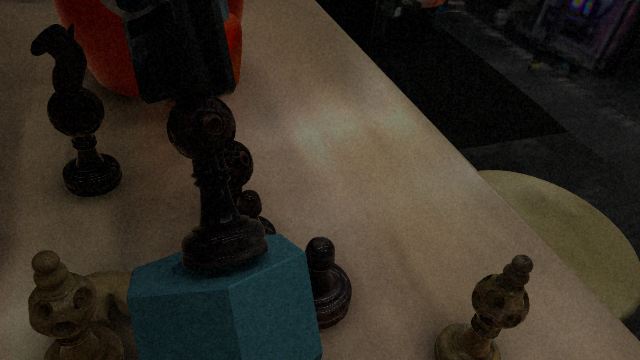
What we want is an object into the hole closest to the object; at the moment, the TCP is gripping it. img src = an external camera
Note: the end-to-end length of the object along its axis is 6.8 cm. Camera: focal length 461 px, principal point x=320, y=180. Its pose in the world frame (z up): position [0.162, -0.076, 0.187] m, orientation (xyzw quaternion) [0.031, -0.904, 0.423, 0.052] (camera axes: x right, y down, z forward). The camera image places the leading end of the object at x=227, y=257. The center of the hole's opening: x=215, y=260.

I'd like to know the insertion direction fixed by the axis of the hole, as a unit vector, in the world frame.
[-0.27, 0.53, -0.81]
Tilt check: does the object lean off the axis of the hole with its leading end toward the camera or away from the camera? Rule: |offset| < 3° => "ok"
ok
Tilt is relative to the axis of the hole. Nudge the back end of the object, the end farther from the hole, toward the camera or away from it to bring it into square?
Toward the camera
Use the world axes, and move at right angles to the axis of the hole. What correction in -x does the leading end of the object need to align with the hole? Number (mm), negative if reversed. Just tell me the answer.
-6
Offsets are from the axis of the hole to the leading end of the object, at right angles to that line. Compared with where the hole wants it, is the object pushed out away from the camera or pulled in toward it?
Pulled in
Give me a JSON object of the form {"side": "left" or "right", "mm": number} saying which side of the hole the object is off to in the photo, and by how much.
{"side": "right", "mm": 4}
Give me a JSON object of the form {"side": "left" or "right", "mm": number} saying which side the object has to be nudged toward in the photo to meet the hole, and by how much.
{"side": "left", "mm": 4}
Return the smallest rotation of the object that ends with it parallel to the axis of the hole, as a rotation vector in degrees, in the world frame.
[-2, -1, 0]
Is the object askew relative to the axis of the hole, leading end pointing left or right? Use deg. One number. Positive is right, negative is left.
0
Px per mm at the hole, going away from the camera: 0.7
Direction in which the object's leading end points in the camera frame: [0.17, 0.98, 0.10]
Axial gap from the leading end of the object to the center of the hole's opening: 3 mm
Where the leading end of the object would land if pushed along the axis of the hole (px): x=228, y=265
